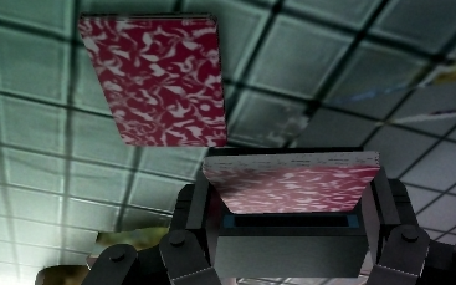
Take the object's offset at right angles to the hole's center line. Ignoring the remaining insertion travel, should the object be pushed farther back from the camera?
Yes.
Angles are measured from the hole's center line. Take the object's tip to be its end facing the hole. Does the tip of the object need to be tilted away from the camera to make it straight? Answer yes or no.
no
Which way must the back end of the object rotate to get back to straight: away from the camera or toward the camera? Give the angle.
Away from the camera, 19°
